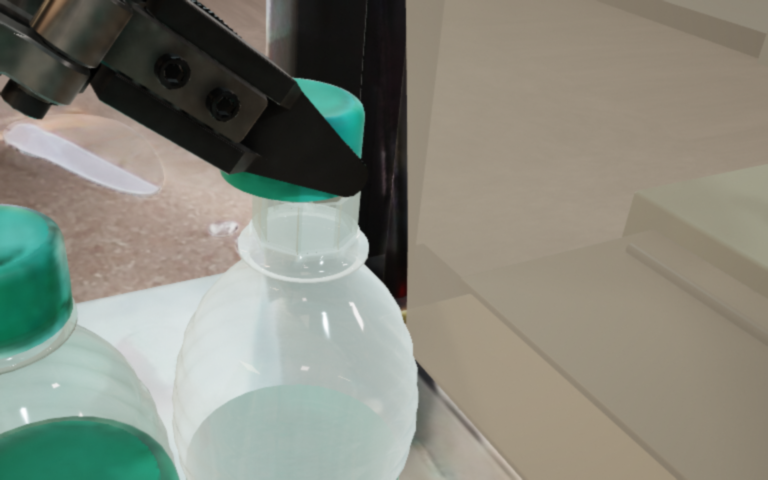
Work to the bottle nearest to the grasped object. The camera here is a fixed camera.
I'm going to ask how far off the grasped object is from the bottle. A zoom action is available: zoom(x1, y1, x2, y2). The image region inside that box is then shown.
zoom(160, 60, 430, 330)
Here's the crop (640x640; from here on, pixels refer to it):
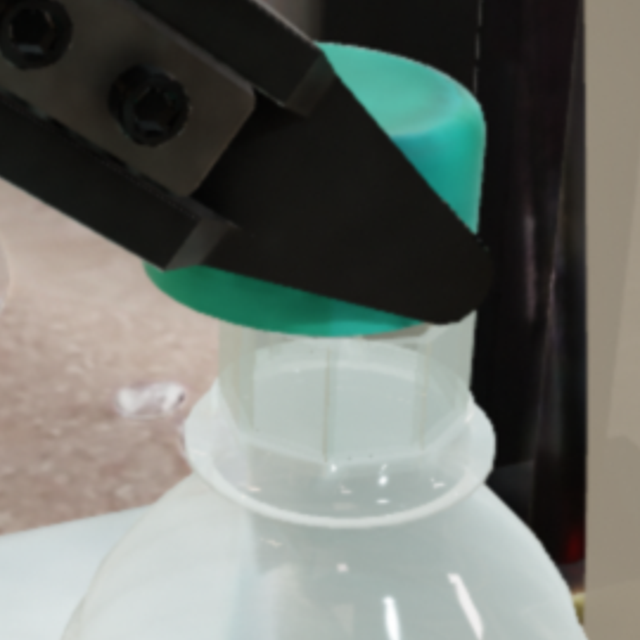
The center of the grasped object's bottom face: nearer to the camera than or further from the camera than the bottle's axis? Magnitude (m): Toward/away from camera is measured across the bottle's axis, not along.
nearer, 0.0063 m
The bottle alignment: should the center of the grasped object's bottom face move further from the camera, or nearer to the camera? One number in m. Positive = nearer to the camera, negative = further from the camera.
-0.0063
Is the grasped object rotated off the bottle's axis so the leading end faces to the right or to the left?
left
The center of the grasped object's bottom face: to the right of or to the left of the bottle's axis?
left
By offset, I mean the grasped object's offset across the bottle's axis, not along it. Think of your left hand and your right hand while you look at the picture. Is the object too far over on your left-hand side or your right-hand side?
It's too far over on the left-hand side.
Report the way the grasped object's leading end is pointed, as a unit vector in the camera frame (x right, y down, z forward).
[-0.12, 0.87, 0.48]
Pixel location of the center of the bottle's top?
(347, 292)
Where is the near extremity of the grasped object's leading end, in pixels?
(303, 339)
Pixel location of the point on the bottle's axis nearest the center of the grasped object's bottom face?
(350, 241)
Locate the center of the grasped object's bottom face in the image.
(307, 266)
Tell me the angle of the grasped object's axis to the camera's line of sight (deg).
66°
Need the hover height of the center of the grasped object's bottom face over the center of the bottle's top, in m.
0.0055 m
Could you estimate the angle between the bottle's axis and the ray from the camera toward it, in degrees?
64°
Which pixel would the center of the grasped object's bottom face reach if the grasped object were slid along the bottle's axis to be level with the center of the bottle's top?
(305, 318)
